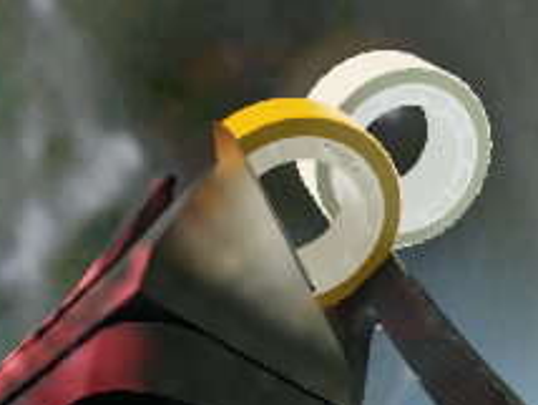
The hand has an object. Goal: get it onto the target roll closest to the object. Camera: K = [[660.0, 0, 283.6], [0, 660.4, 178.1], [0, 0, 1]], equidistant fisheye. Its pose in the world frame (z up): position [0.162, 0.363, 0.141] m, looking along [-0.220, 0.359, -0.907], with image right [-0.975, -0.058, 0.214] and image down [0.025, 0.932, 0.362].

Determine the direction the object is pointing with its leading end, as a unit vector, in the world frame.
[0.01, -0.01, -1.00]
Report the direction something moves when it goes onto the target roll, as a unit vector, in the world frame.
[0.00, 0.00, -1.00]
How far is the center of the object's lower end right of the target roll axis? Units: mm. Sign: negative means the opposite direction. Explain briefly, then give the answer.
Leading end at (284, 197), target roll at (406, 161)
Gap along the axis ≈ 1.0 mm
Pushed straight on, it lands at (283, 195)
Its miss has a component of 123.1 px left
Scale that way ≈ 4.53 px/mm
Offset = 123.1 / 4.53 = 27.2 mm
Answer: -27.2
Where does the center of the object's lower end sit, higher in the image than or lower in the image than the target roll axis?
lower
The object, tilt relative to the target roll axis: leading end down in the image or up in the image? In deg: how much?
0°
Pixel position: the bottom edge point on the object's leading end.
(284, 285)
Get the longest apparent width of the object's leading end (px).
205 px
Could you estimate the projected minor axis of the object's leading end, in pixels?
183 px
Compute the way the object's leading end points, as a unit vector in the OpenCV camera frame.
[-0.22, -0.37, 0.90]
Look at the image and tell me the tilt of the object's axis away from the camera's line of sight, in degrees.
27°
